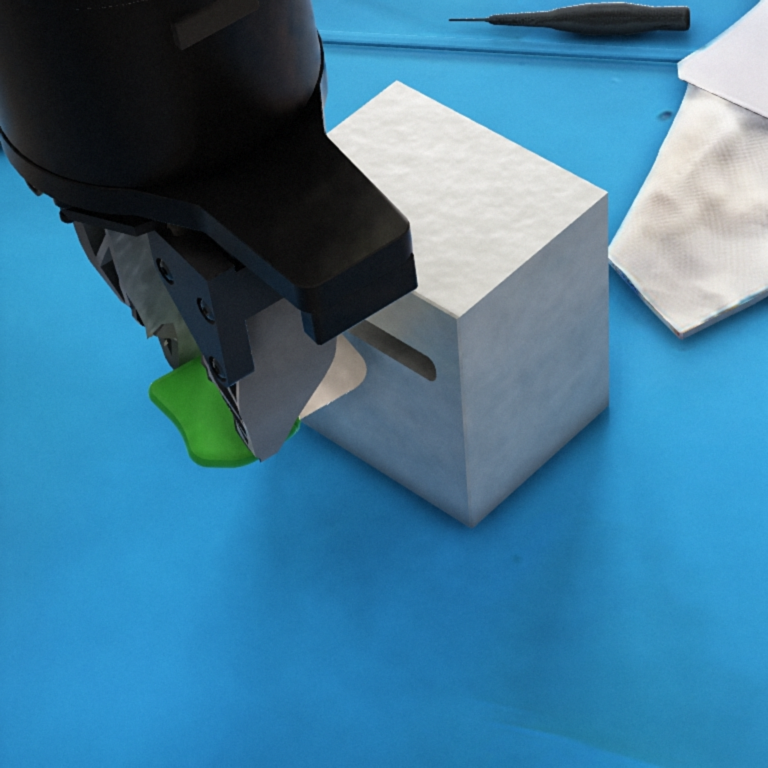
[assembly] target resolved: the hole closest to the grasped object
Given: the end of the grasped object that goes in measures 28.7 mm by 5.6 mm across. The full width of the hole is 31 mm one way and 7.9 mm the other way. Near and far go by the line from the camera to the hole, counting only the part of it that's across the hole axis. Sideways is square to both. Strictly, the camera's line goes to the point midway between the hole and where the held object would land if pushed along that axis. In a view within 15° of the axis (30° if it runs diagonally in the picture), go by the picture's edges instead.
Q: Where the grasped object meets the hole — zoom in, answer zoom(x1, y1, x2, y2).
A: zoom(50, 110, 460, 520)
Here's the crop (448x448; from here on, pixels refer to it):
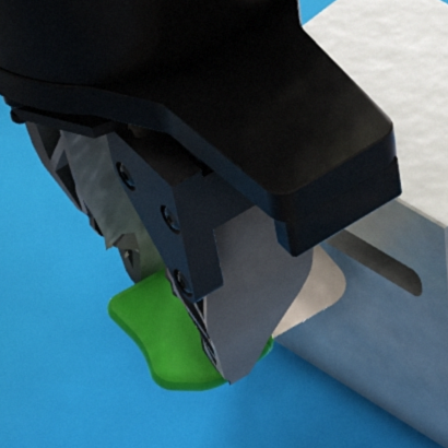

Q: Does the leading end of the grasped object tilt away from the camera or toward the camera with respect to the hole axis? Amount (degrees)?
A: Toward, 6°

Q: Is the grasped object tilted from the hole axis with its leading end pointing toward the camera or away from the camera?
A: Toward

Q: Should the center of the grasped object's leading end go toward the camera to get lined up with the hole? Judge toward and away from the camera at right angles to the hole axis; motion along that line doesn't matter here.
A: Yes

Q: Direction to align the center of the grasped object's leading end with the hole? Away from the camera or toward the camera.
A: Toward

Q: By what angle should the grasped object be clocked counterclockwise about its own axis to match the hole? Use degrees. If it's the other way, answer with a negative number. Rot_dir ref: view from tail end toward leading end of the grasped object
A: +16

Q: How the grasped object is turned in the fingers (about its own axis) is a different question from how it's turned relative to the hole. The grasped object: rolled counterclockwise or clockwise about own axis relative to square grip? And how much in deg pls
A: Clockwise, 16°

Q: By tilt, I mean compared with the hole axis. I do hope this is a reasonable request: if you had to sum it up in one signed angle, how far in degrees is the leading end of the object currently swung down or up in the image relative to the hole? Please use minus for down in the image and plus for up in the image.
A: -8°

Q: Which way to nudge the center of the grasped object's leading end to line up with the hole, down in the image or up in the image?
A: Down

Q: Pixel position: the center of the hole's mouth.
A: (367,254)

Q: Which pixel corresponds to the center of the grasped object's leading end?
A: (322,248)

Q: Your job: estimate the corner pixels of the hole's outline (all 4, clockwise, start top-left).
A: (312,209), (421,274), (423,300), (315,236)

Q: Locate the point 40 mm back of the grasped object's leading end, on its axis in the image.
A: (170,338)

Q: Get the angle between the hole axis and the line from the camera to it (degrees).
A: 60°

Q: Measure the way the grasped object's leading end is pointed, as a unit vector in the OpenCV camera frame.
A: [0.79, -0.48, 0.39]

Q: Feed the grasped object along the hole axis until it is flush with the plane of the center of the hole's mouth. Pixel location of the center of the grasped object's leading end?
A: (329,242)

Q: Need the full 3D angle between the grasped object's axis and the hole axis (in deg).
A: 10°
